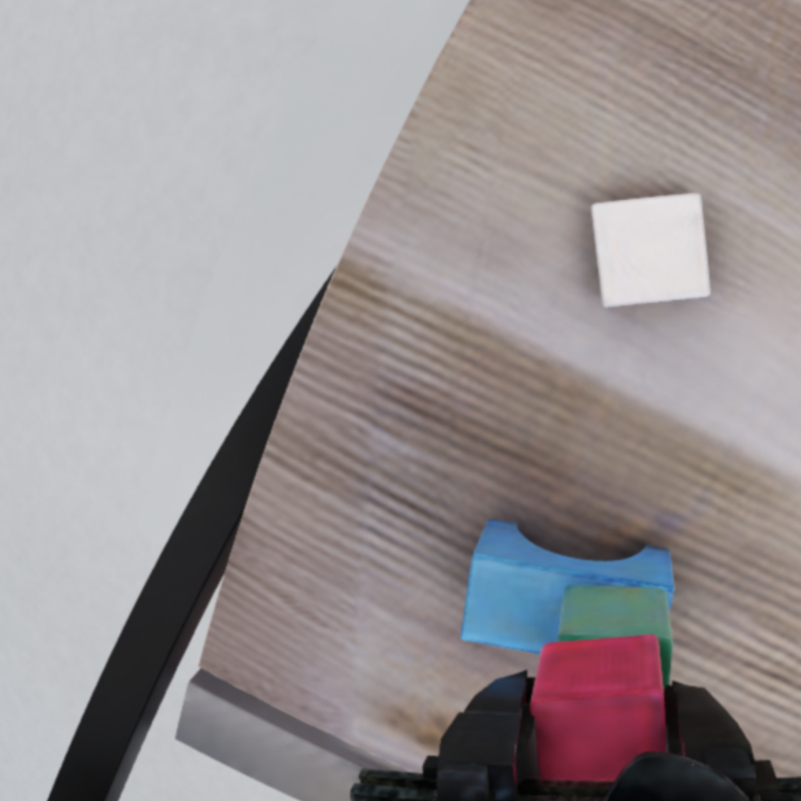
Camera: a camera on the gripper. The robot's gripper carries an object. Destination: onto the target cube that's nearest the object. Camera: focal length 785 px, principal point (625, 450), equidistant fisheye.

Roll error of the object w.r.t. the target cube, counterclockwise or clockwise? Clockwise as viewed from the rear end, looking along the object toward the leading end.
Counterclockwise

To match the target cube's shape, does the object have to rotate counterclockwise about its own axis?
No

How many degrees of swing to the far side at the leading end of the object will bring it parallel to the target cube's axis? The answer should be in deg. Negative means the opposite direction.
-4

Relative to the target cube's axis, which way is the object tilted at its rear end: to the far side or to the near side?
Near side

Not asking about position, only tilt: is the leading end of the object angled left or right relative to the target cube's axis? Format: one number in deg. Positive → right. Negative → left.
-1

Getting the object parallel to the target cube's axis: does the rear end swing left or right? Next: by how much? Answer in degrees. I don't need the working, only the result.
1 deg left

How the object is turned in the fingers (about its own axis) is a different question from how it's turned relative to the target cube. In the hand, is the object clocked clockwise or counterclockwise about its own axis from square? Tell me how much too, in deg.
5 deg counterclockwise

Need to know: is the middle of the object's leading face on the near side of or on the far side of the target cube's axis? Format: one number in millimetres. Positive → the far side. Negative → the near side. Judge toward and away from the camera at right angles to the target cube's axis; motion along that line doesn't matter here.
0
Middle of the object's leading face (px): (603, 688)
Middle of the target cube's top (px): (613, 684)
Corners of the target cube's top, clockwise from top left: (556, 633), (674, 637), (666, 731), (556, 727)
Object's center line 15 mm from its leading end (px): (603, 718)
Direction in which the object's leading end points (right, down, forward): [-0.02, -0.21, 0.98]
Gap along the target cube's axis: 2 mm
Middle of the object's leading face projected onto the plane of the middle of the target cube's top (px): (603, 685)
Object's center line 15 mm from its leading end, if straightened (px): (602, 721)
